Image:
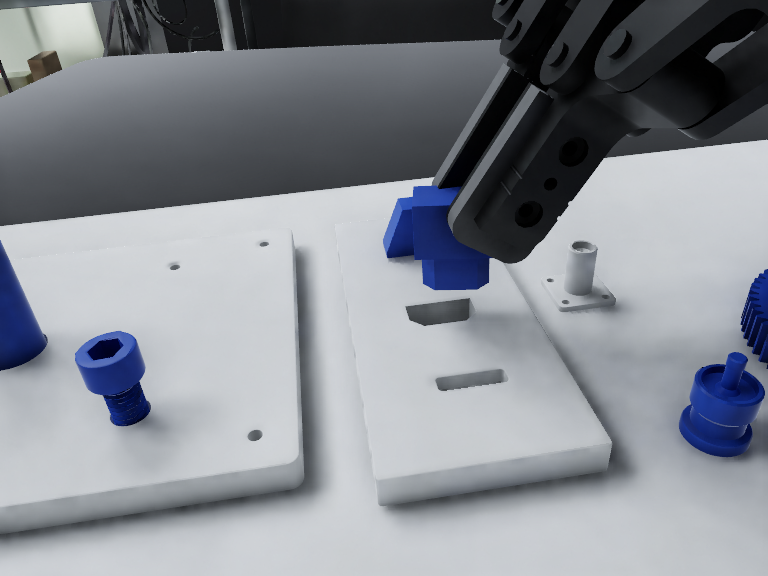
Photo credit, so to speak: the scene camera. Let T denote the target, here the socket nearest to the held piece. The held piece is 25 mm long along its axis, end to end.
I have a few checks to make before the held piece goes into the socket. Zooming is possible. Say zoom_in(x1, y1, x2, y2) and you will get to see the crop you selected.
zoom_in(320, 130, 520, 330)
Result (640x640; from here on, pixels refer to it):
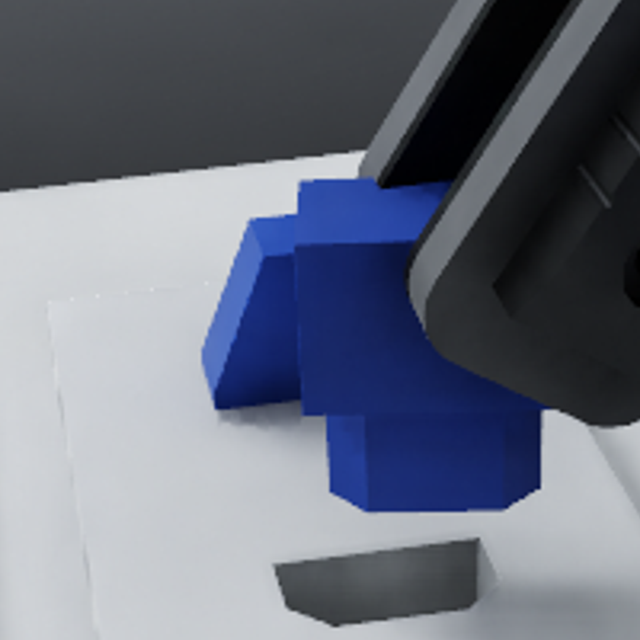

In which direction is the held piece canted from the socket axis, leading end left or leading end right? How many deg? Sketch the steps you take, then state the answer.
Leading end at (434, 482)
20 mm back along its center line: (431, 269)
If it were straight, that would be at (435, 268)
The difference has a component of 3.5 px left
At about 12.73 px/mm, that's 3.5 / 12.73 = 0.3 mm
Its top leans asin(0.3 / 20) = 1° that way, so its leading end points right
Final answer: right, 1°

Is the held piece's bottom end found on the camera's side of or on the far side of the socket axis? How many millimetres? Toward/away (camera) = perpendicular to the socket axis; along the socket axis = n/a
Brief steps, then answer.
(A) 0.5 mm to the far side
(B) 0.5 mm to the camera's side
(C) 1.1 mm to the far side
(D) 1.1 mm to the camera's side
Leading end at (434, 482), socket at (389, 582)
Gap along the axis ≈ 9.7 mm
Pushed straight in, it lands at (433, 575)
Its miss has a component of 7.1 px away from the camera
Scale that way ≈ 6.62 px/mm
Offset = 7.1 / 6.62 = 1.1 mm
Final answer: C

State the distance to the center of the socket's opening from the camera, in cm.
17.2 cm
